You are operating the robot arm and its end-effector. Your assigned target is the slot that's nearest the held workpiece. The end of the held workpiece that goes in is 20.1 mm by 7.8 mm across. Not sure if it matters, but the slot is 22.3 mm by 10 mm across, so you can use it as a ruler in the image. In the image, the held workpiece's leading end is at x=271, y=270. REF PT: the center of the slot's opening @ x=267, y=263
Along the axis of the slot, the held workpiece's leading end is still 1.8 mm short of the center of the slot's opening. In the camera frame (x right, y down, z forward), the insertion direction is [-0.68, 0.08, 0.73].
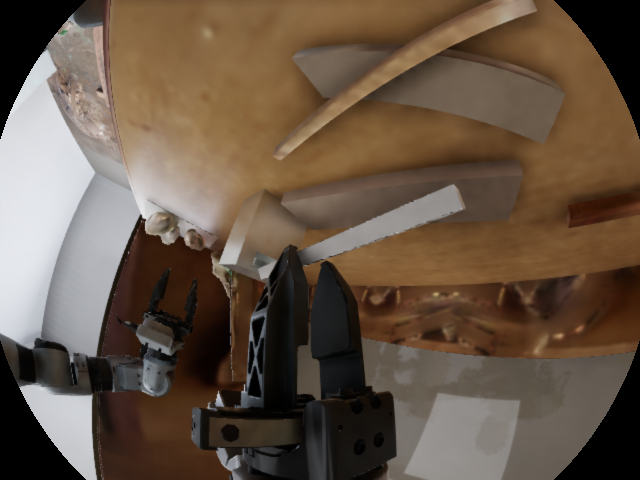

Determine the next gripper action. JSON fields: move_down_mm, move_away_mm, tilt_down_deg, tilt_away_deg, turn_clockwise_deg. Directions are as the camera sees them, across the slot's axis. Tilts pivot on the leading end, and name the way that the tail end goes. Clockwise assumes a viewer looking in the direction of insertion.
{"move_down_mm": -5.1, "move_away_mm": -2.0, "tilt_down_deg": 11, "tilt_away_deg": 3, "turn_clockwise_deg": 33}
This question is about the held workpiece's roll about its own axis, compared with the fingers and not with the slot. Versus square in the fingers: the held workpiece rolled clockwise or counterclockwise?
Counterclockwise
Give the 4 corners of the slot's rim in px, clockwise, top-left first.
x=256, y=250, x=281, y=262, x=278, y=275, x=252, y=264
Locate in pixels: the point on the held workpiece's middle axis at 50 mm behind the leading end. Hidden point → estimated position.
x=315, y=254
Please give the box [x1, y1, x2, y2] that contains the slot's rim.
[252, 250, 281, 275]
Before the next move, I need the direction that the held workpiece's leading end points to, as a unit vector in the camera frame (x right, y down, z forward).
[-0.63, 0.28, 0.72]
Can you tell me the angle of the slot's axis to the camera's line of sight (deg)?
30.1°
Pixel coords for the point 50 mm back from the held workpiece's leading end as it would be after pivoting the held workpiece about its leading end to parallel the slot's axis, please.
x=320, y=272
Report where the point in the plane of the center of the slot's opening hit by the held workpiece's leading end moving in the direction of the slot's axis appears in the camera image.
x=269, y=270
